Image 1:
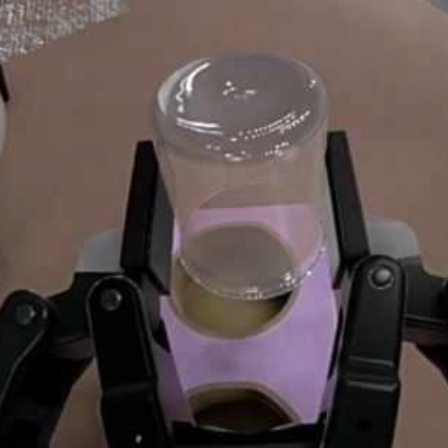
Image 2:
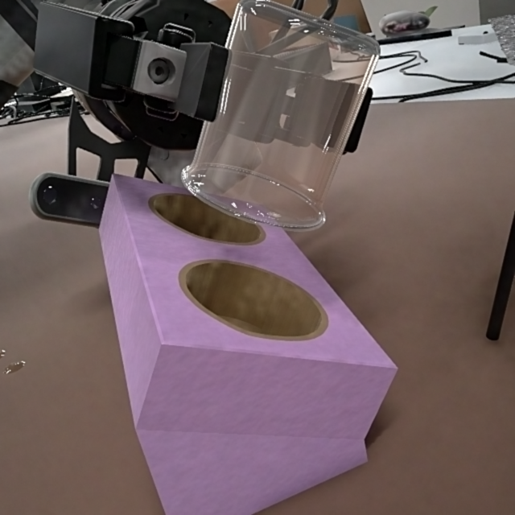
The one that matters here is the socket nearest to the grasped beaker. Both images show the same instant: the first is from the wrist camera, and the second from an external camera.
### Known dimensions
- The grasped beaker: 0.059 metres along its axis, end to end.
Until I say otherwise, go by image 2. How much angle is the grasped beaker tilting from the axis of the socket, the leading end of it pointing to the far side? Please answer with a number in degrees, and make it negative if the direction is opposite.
2
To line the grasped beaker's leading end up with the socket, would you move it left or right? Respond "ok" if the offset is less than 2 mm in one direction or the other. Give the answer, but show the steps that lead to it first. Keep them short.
Leading end at (253,198), socket at (254,297)
Gap along the axis ≈ 34.1 mm
Pushed straight in, it lands at (223,287)
Its miss has a component of 32.4 px left
Scale that way ≈ 2.85 px/mm
Offset = 32.4 / 2.85 = 11.4 mm
=> Right
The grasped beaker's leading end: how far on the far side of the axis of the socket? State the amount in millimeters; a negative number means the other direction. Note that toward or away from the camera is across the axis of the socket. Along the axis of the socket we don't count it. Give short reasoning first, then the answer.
Image 2: leading end at (253,198), socket at (254,297)
Image 1: leading end at (252,234), socket at (232,274)
Let g be the gap along the axis, d the offset away from image 2's camera, and s the offset to the right in image 2
s ≈ -11.4 mm
In image 2 it looks 30.4 mm out along the axis: 0.91 g + 0.41 d + 0.01 s = 30.4
In image 1 it looks 11.8 mm out along the axis: 0.5 g - 0.68 d + 0.54 s = 11.8
Solving: g = 34.1 mm, d = -1.3 mm
=> -1.3
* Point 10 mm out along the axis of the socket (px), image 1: (229,262)
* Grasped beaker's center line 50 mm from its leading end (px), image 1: (239,114)
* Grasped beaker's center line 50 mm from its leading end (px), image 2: (303,46)
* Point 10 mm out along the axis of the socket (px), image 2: (263,272)
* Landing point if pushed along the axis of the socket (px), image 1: (259,281)
